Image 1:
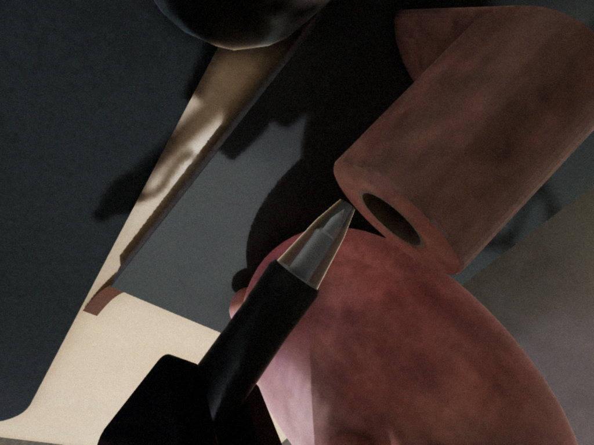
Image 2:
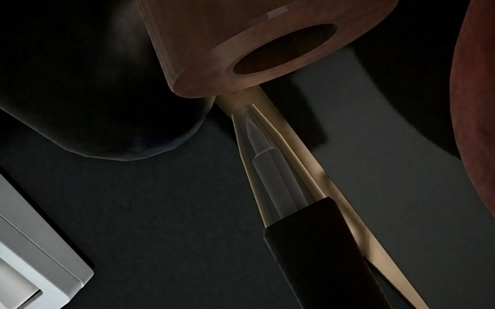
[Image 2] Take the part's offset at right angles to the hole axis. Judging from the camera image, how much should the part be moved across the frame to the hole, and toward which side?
9 mm toward the right
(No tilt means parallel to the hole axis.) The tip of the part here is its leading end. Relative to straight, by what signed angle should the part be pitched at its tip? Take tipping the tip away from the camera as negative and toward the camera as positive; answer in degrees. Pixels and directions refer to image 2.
+6°
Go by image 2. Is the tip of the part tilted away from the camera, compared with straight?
Yes
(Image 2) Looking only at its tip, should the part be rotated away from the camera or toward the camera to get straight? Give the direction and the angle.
Toward the camera, 6°
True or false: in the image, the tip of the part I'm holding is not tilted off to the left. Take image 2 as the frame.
False
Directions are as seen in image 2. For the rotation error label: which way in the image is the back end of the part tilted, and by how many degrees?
Right, 6°
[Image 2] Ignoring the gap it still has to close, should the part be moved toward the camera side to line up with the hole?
Yes
